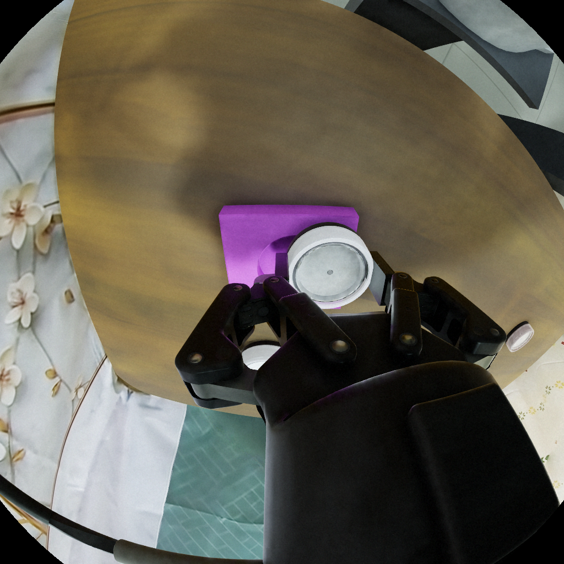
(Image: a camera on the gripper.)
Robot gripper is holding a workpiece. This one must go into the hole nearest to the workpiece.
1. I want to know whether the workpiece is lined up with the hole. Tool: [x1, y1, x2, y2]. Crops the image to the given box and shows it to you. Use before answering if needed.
[220, 120, 440, 340]
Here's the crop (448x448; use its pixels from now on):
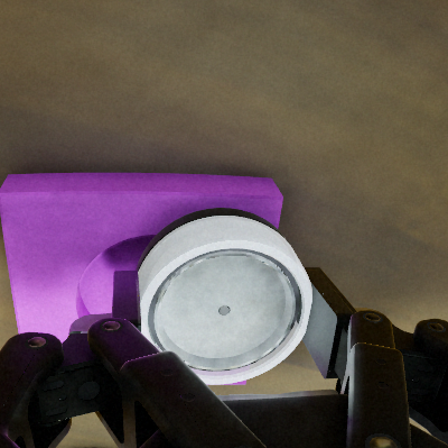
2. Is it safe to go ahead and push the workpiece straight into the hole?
Not yet. Shift the workpiece 23.4 mm left and 11.8 mm to the far side. Then guide it straight in.
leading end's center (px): (215, 281)
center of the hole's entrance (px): (155, 304)
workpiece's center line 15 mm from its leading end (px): (222, 305)
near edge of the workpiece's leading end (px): (207, 207)
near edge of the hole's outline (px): (142, 235)
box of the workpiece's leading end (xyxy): [134, 206, 293, 343]
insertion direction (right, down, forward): [0.01, -0.63, 0.77]
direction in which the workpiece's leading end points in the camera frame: [-0.01, -0.62, 0.79]
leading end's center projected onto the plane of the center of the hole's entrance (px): (213, 270)
